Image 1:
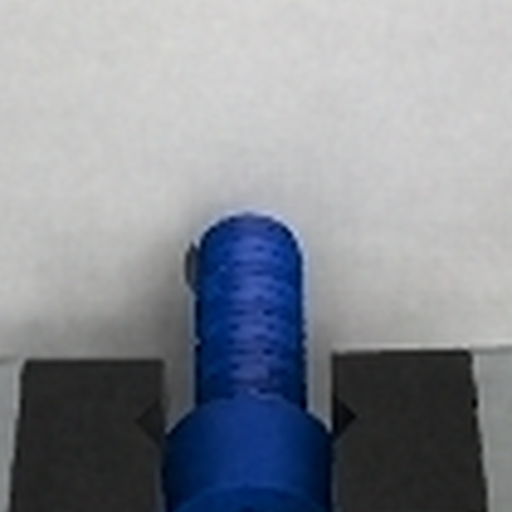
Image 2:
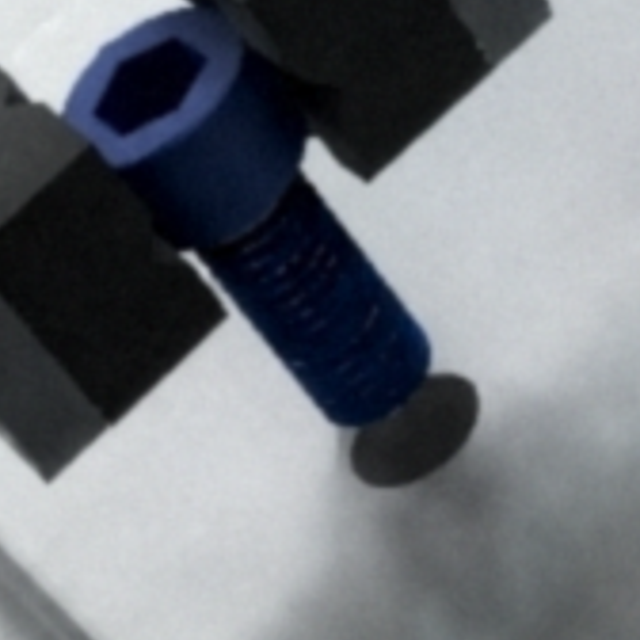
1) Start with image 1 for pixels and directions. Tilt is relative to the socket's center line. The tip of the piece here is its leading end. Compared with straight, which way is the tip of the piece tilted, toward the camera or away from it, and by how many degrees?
Toward the camera, 4°

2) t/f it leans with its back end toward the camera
false

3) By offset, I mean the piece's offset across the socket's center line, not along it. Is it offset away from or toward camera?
Toward

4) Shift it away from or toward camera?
Away

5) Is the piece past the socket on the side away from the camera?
No
